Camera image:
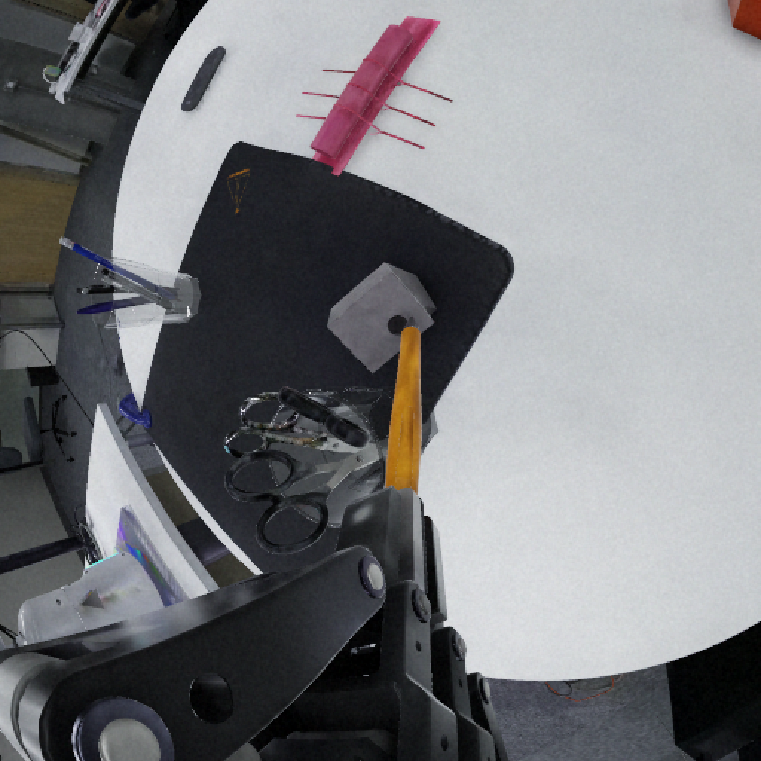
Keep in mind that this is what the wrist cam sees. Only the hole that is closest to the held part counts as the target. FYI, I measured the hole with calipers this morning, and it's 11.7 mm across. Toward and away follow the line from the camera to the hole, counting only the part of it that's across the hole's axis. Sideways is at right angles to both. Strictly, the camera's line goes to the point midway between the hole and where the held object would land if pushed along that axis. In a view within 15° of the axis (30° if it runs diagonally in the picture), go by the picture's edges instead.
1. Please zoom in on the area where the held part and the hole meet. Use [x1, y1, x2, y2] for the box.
[340, 240, 490, 390]
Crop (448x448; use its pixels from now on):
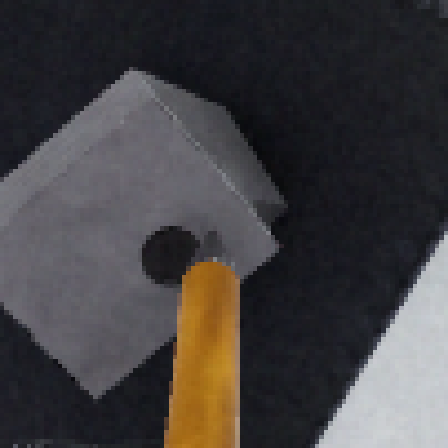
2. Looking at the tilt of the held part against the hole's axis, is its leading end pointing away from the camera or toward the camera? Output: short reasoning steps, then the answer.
Leading end at (212, 234)
50 mm back along its center line: (204, 393)
If it were straight, that would be at (262, 320)
The difference has a component of 47.0 px away from the camera
At about 6.23 px/mm, that's 47.0 / 6.23 = 7.5 mm
Its rear end leans asin(7.5 / 50) = 9° that way, so its leading end points toward the camera
Answer: Toward
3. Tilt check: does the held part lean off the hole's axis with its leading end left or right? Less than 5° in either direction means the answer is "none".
Right
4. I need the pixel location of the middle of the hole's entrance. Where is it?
(171, 256)
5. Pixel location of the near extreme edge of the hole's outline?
(158, 229)
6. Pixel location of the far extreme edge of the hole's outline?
(185, 283)
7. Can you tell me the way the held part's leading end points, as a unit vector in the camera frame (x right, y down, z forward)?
[0.09, -0.61, 0.78]
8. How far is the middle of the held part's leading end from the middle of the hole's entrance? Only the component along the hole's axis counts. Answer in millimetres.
Unclear at this size: about 0 to 13 mm. A closer look would settle it.
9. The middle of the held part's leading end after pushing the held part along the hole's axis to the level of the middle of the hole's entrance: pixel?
(212, 234)
